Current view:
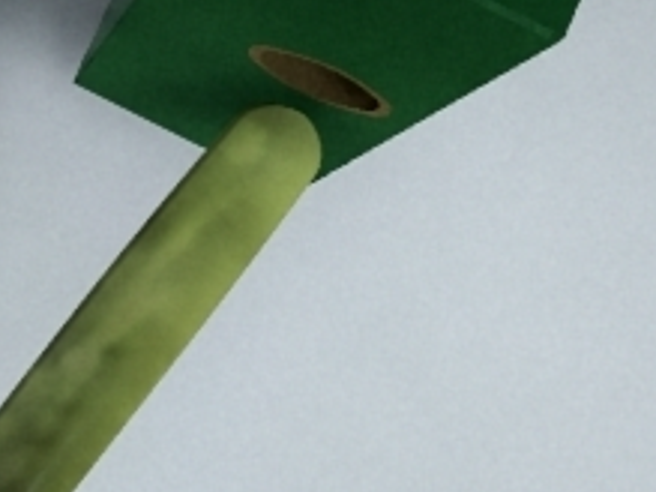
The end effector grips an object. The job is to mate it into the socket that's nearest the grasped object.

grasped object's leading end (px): (295,120)
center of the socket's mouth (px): (319,81)
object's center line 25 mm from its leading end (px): (177,270)
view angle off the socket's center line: 65°
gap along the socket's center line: 2.9 mm
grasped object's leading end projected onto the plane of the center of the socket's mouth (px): (304,100)
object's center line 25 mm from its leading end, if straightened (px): (220,292)

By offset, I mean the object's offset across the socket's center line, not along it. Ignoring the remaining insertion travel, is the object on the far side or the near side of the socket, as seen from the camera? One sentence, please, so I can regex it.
It is on the far side.

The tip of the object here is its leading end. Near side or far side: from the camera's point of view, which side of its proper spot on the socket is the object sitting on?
Far side

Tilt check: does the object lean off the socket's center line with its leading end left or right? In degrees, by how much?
14° right

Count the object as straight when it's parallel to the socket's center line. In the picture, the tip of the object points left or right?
right

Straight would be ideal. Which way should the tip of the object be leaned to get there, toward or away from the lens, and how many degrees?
Away from the lens, 2°

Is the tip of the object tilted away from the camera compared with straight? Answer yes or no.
no
